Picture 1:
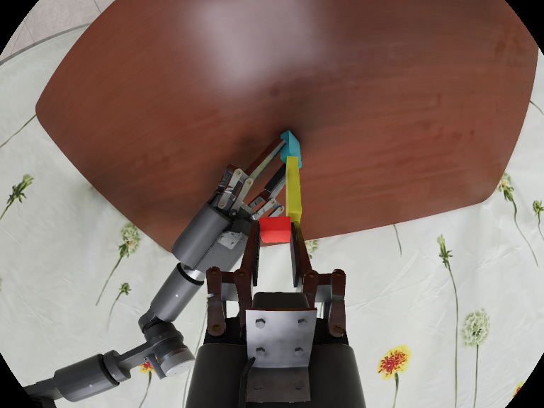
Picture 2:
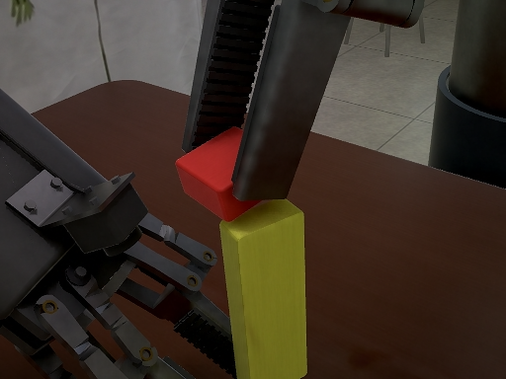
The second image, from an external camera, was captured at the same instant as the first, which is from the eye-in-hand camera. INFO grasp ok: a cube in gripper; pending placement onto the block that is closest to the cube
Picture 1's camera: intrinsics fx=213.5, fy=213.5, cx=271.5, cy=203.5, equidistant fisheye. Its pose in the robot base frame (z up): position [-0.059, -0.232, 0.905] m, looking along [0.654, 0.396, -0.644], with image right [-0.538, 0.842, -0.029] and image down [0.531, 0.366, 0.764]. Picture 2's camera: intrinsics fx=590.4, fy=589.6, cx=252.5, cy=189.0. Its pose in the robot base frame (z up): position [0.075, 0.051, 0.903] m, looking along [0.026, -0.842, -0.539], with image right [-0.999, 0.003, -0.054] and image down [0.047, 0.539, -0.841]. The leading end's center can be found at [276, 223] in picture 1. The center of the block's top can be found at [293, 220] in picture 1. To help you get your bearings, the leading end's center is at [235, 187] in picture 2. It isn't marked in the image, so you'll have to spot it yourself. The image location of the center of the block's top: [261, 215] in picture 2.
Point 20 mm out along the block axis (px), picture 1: [294, 238]
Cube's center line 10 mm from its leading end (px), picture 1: [276, 232]
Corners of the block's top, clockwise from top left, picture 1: [287, 212], [302, 212], [298, 228], [285, 228]
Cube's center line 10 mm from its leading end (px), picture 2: [230, 166]
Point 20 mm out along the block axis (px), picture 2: [259, 167]
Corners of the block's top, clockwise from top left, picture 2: [218, 219], [283, 194], [304, 210], [237, 238]
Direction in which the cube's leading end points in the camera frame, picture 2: [0.18, 0.77, 0.61]
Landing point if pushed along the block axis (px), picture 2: [236, 194]
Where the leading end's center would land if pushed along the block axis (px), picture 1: [276, 220]
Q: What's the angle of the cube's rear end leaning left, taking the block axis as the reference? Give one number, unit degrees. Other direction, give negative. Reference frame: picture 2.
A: 8
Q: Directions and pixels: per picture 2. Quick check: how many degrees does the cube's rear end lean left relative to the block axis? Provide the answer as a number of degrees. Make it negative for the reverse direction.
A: 8
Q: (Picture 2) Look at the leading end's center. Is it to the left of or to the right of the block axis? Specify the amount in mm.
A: 8.9 mm left
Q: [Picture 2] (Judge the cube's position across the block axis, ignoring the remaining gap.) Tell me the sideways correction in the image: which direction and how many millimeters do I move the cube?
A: Right, 8.9 mm
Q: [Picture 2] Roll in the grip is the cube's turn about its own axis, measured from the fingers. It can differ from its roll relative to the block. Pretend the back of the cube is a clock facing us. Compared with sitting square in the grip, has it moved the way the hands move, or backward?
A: It has moved backward, 7°.
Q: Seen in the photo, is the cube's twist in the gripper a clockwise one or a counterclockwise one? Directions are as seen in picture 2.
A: It's a counterclockwise twist.
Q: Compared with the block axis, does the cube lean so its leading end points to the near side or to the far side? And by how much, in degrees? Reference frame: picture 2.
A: 5° to the far side
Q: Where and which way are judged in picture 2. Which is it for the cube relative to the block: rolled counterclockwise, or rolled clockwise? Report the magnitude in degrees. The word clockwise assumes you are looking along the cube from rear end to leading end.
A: 7° counterclockwise
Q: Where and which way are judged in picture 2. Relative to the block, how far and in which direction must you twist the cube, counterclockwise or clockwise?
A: Twist it 7° clockwise.
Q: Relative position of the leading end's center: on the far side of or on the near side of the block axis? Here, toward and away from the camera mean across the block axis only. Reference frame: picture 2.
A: Far side
